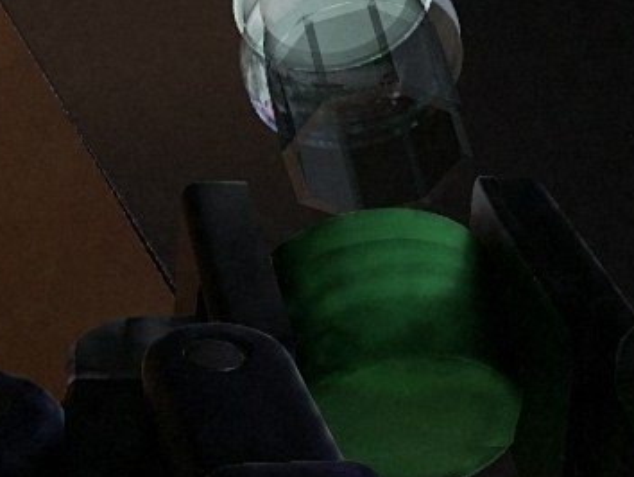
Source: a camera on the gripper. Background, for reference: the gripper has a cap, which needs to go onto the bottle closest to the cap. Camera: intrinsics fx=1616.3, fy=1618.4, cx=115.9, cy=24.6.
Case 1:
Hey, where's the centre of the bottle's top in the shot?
(378, 154)
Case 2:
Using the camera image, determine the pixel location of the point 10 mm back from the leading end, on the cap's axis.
(385, 366)
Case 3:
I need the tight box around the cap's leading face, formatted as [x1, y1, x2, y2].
[246, 202, 493, 356]
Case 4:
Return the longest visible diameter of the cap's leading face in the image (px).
248
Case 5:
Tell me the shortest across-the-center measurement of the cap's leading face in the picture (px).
150
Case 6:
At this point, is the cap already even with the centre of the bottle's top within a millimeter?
No
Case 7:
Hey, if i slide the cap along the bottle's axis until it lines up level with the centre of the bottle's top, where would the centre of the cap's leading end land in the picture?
(344, 179)
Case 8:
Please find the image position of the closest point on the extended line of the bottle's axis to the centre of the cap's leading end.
(407, 257)
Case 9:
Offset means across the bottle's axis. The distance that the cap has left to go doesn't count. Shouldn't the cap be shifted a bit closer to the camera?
Yes
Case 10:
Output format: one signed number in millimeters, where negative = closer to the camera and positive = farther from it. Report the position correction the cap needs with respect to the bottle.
-3
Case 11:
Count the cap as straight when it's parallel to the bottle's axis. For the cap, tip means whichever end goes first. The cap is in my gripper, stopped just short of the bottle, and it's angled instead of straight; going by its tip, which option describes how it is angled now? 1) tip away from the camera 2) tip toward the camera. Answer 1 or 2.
2
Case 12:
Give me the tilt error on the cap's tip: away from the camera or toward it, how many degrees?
Toward the camera, 3.3°
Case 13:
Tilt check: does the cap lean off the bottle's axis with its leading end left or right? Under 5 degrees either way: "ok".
ok
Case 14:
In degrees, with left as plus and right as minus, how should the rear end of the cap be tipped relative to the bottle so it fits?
-2.6°
